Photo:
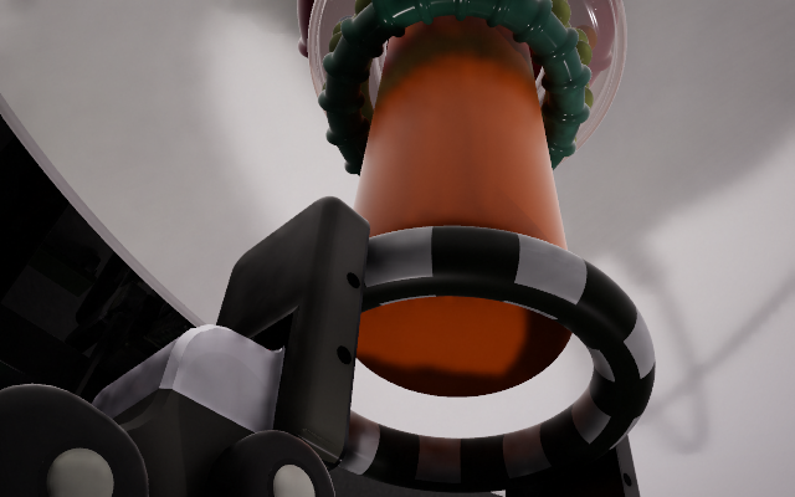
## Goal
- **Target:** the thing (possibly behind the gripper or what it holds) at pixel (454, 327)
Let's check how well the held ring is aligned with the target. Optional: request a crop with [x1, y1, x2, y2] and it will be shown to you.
[160, 7, 650, 497]
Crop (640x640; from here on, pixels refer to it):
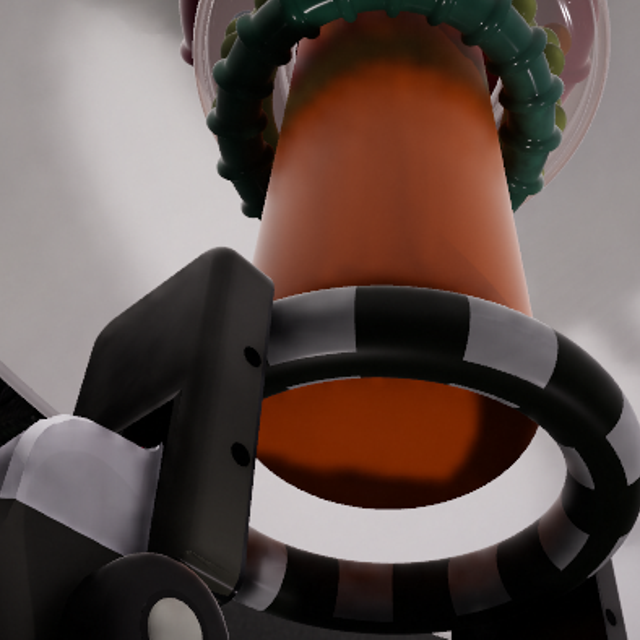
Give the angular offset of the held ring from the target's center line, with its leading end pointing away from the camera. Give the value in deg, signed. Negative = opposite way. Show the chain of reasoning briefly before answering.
If it were straight, the held ring would be seen about 48° from end-on
It's seen about 52° from end-on
Its tail end leans 52 - 48 = 4° farther from the camera, so its leading end points closer to the camera
=> -4
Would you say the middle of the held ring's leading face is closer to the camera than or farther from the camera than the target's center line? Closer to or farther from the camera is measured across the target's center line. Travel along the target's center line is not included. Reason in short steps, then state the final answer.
Leading end at (382, 453), target at (384, 418)
Gap along the axis ≈ 5.2 mm
Pushed straight on, it lands at (382, 422)
Its miss has a component of 3.8 px farther from the camera
Scale that way ≈ 5.59 px/mm
Offset = 3.8 / 5.59 = 0.7 mm
=> farther
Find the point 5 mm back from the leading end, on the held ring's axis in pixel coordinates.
(382, 486)
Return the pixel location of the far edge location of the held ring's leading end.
(381, 579)
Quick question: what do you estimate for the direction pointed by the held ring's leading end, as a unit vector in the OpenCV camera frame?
[0.06, -0.69, 0.72]
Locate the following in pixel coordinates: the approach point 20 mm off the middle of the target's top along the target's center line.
(382, 549)
